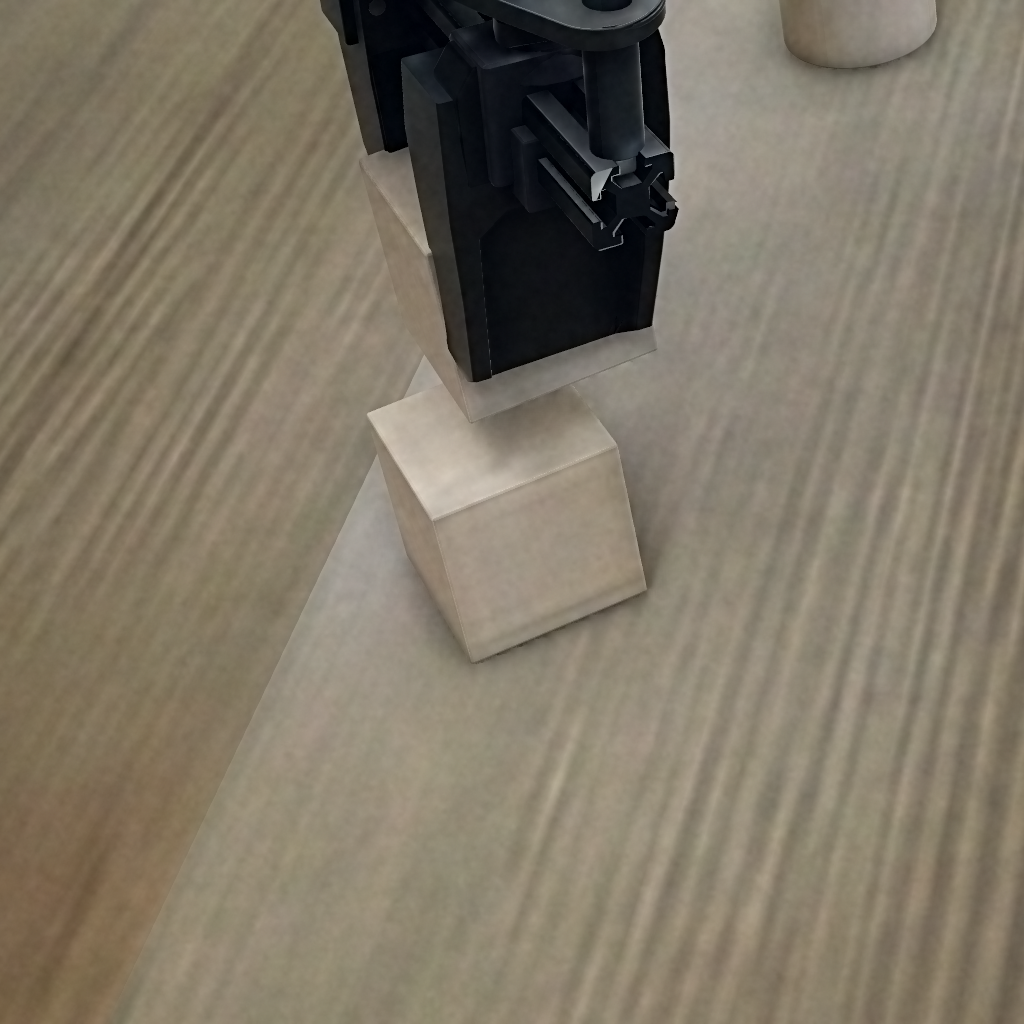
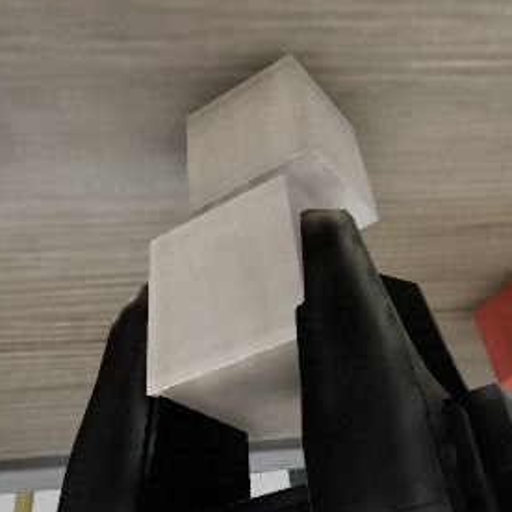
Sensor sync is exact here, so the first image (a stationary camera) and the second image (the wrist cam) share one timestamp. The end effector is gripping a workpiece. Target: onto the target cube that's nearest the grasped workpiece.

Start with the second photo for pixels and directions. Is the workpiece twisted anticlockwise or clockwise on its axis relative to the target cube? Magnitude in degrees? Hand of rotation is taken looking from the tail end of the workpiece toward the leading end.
1° clockwise
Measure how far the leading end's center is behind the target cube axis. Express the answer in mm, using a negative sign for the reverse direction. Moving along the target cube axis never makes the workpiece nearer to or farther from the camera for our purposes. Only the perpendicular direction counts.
-7
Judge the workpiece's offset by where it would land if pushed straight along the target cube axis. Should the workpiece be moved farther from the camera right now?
Yes
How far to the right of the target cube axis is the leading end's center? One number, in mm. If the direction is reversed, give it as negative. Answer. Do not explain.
-6
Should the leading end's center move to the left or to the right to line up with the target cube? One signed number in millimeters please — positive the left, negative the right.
-6
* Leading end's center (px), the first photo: (528, 336)
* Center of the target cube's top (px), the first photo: (488, 427)
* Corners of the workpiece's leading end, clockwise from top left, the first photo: (403, 324), (581, 254), (659, 350), (470, 426)
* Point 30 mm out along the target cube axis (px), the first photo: (445, 256)
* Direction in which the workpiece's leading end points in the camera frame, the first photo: [0.19, 0.75, 0.63]
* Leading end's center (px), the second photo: (259, 244)
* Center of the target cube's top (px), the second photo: (287, 217)
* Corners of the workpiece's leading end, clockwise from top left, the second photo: (148, 240), (283, 171), (363, 248), (241, 301)
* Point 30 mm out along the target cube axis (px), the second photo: (309, 353)
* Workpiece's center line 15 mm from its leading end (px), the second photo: (268, 317)
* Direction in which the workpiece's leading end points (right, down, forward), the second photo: [-0.08, -0.75, 0.66]
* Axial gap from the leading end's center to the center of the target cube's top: 11 mm
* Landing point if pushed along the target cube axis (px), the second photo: (254, 198)
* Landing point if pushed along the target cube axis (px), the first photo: (542, 397)
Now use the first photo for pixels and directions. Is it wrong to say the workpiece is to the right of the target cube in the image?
No
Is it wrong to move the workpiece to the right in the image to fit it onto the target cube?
Yes
